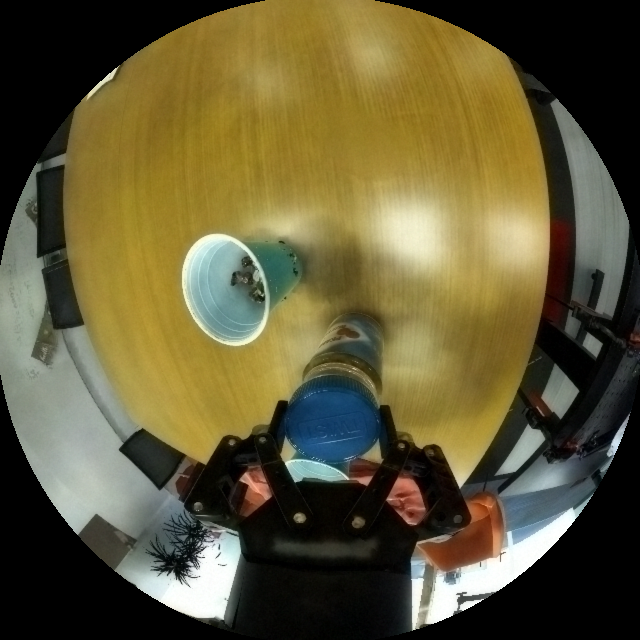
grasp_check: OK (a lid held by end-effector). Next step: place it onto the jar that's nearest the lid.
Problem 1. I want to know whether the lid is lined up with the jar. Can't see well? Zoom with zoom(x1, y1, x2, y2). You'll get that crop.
zoom(270, 320, 410, 460)
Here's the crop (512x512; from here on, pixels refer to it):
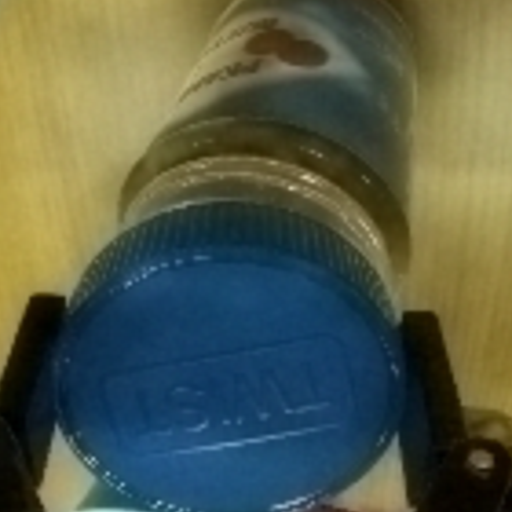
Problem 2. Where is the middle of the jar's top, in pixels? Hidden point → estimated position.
(239, 310)
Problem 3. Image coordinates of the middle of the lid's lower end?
(229, 350)
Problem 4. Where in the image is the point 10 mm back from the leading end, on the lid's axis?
(228, 376)
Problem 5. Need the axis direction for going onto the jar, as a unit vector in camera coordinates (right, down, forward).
[0.27, -0.38, 0.88]
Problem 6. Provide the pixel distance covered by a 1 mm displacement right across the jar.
4.4
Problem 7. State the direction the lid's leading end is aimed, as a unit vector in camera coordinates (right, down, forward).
[0.08, -0.16, 0.98]
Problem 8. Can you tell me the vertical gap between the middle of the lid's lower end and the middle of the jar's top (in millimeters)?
12.3 mm
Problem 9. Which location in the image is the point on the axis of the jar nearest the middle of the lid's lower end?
(227, 348)
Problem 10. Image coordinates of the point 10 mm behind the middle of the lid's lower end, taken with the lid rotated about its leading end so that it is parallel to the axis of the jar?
(218, 384)
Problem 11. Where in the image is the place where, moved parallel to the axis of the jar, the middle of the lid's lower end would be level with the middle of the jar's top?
(242, 312)
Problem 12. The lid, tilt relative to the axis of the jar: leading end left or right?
left
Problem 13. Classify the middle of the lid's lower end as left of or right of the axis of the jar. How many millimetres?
right, 0.6 mm
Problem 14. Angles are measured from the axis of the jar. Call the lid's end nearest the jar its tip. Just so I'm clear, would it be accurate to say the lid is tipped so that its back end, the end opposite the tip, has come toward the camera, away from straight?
Yes
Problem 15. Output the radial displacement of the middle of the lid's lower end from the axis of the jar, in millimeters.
0.8 mm
